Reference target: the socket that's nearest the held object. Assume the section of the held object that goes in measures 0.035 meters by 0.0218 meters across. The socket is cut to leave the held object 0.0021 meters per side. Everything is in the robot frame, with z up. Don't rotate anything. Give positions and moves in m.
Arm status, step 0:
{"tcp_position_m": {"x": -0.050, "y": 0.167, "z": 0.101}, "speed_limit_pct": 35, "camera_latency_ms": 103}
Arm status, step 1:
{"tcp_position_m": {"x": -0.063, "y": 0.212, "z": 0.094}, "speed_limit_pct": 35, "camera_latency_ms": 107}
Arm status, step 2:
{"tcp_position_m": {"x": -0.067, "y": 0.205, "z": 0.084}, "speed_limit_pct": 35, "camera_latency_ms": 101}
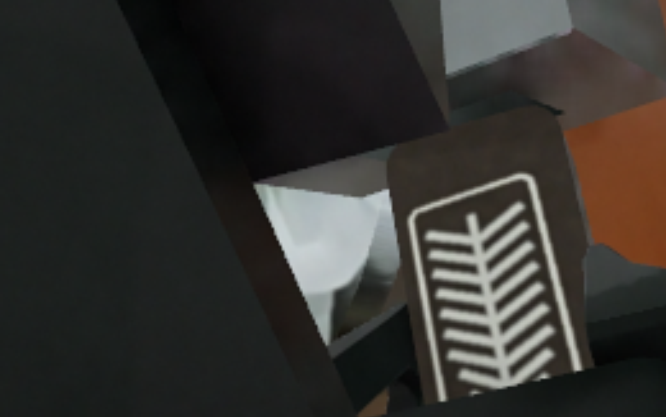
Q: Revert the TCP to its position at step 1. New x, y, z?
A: {"x": -0.063, "y": 0.212, "z": 0.094}

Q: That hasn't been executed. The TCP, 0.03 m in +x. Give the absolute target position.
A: {"x": -0.037, "y": 0.205, "z": 0.084}
